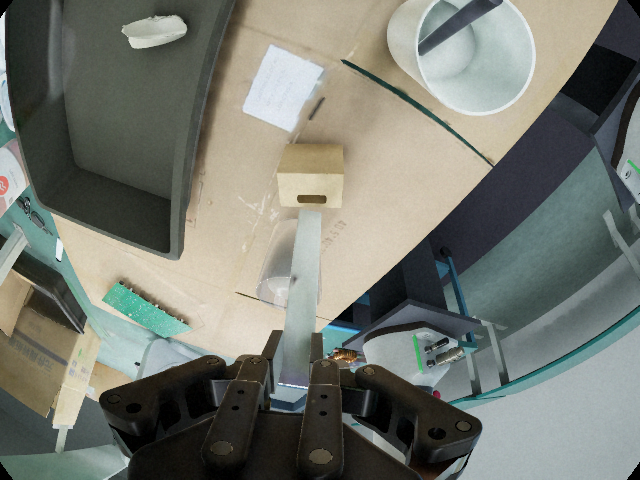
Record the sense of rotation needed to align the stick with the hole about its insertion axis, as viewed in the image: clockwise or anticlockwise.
anticlockwise

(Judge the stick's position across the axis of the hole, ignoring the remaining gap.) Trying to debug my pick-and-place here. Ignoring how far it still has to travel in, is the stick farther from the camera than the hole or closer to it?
Farther

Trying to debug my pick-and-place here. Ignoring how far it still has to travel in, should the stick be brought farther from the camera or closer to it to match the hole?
Closer

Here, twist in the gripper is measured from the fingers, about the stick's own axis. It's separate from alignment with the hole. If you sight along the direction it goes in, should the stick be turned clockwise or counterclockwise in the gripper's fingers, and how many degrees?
Counterclockwise, 6 degrees

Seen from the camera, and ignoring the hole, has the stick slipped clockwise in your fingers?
Yes

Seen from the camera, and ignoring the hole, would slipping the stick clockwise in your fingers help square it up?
No
